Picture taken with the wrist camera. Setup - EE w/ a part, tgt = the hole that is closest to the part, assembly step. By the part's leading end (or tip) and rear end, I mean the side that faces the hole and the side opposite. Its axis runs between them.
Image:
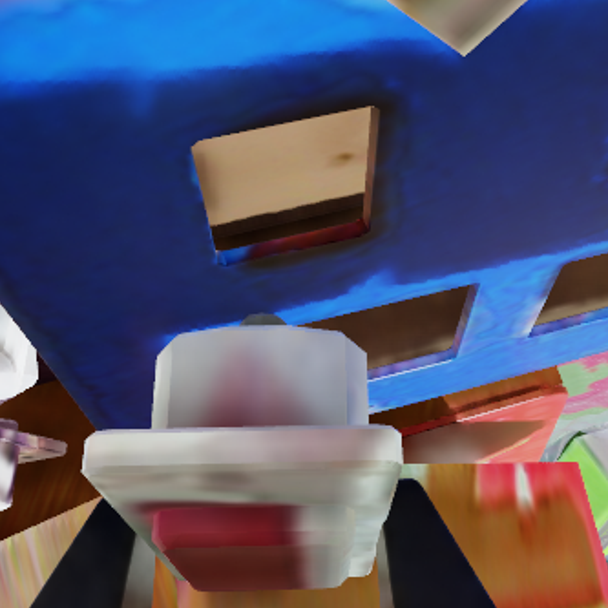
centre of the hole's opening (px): (290, 193)
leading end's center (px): (266, 343)
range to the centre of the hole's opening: 11.6 cm
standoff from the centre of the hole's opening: 17.6 mm
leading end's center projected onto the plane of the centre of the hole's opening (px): (234, 196)
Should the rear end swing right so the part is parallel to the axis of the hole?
yes
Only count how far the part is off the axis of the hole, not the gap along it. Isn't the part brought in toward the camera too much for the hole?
Yes
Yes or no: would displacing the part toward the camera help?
No
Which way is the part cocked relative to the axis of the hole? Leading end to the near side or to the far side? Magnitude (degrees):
far side, 2°
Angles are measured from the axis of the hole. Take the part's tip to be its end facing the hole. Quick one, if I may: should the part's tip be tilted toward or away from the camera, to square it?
Toward
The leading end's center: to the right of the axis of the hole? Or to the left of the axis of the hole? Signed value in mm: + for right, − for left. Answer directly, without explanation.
-6.4
